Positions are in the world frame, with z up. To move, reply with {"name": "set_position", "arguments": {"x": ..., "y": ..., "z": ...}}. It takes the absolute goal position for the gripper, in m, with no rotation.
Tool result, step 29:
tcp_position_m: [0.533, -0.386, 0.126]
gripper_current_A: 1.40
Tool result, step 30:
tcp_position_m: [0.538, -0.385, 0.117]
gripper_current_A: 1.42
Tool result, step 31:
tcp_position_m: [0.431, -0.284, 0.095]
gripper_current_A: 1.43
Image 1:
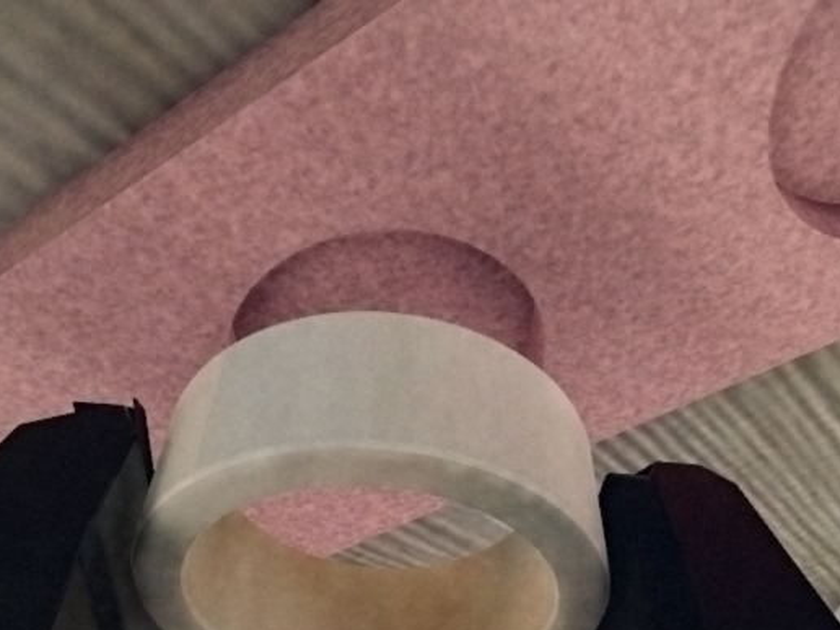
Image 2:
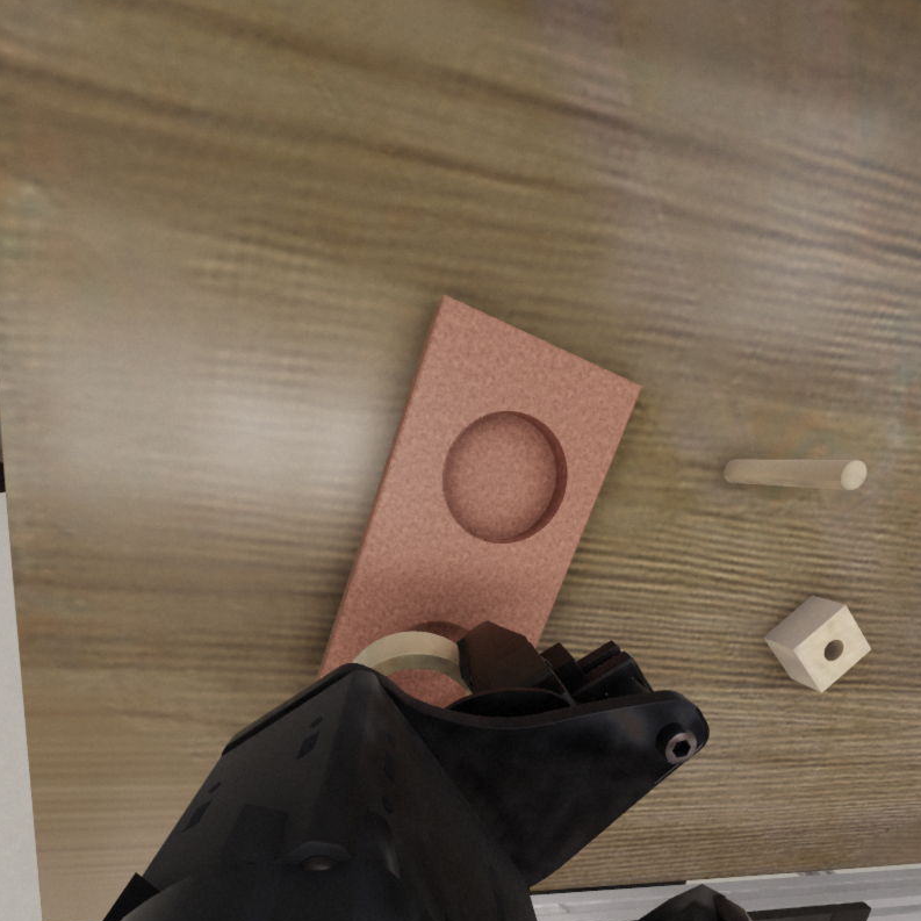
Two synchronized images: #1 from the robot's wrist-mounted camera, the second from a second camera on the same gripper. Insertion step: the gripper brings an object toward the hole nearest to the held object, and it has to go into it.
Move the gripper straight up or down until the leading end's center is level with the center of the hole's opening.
{"name": "set_position", "arguments": {"x": 0.431, "y": -0.284, "z": 0.062}}
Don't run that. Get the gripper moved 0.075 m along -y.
{"name": "set_position", "arguments": {"x": 0.431, "y": -0.359, "z": 0.095}}
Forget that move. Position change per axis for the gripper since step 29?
[-0.102, 0.102, -0.031]
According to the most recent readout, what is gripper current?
1.43 A
